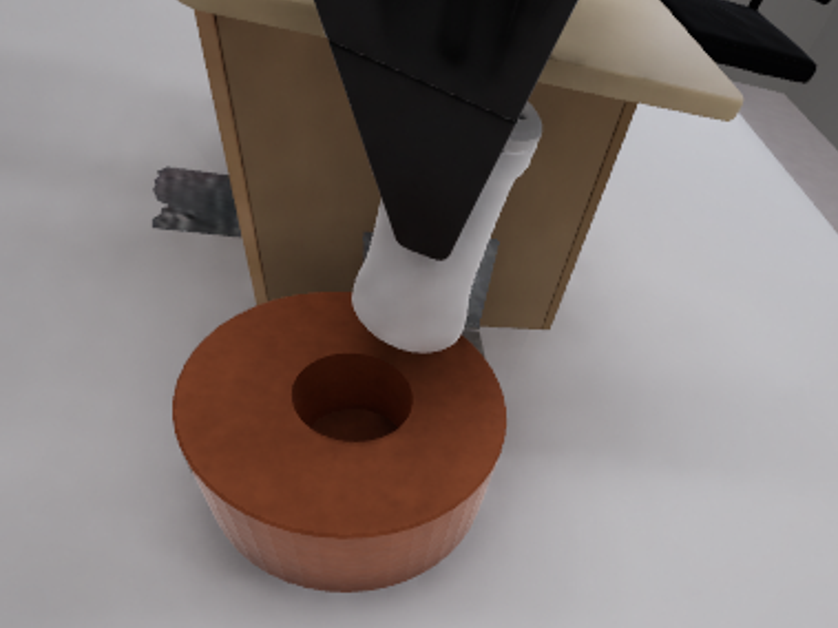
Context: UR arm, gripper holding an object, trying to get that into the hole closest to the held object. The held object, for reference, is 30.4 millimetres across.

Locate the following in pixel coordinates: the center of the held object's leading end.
[408, 314]
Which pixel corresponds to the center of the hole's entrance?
[354, 395]
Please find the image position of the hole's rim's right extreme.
[412, 399]
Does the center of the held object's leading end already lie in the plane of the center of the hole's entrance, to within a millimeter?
No
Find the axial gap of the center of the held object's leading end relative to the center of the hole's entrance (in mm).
14.8 mm
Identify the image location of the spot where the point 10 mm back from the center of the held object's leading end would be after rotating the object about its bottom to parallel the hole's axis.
[411, 283]
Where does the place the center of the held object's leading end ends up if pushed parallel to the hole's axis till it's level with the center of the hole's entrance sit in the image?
[404, 354]
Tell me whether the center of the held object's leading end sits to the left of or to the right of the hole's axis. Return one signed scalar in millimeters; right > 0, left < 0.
13.6
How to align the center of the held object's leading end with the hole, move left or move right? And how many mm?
Left, 13.6 mm
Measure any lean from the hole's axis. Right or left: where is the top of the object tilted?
right
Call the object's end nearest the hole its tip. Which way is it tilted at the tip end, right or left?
left
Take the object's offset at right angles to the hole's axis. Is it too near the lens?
No
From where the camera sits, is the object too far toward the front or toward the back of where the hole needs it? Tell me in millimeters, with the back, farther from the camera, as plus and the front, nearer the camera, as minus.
+17.6 mm
